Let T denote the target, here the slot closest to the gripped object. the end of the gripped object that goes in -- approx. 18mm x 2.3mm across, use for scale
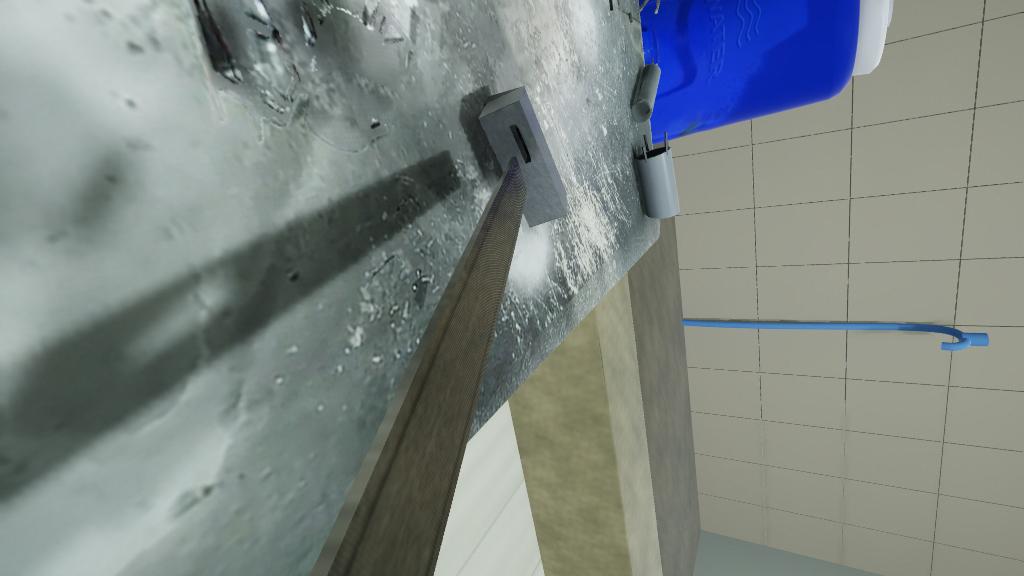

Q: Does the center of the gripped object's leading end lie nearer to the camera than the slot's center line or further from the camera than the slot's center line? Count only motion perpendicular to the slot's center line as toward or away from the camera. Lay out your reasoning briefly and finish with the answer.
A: Leading end at (520, 175), slot at (521, 144)
Gap along the axis ≈ 25.7 mm
Pushed straight in, it lands at (524, 154)
Its miss has a component of 9.7 px further from the camera
Scale that way ≈ 2.07 px/mm
Offset = 9.7 / 2.07 = 4.7 mm
Answer: further
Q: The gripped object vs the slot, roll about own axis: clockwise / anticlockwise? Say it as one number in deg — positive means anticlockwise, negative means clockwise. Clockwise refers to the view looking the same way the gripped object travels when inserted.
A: -6
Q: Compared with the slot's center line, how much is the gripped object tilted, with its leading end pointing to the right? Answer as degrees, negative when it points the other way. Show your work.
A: Leading end at (520, 175)
50 mm back along its center line: (503, 225)
If it were straight, that would be at (507, 232)
The difference has a component of 5.6 px to the left
At about 2.94 px/mm, that's 5.6 / 2.94 = 1.9 mm
Its rear end leans asin(1.9 / 50) = 2° that way, so its leading end points to the right
Answer: +2
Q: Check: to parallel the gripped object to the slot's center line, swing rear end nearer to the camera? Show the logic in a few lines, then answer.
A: If it were straight, the gripped object would be seen about 23° from end-on
It's seen about 20° from end-on
Its rear end leans 23 - 20 = 3° nearer to the camera, so its leading end points further from the camera
Answer: no
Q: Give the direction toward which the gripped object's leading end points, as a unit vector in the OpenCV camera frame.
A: [0.13, -0.55, 0.82]
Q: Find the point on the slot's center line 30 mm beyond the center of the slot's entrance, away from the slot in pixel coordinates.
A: (515, 167)
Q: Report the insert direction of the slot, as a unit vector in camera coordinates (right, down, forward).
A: [0.10, -0.59, 0.80]
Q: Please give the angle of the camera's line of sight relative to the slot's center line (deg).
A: 19
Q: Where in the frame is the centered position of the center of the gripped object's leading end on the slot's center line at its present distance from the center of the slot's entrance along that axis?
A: (516, 163)
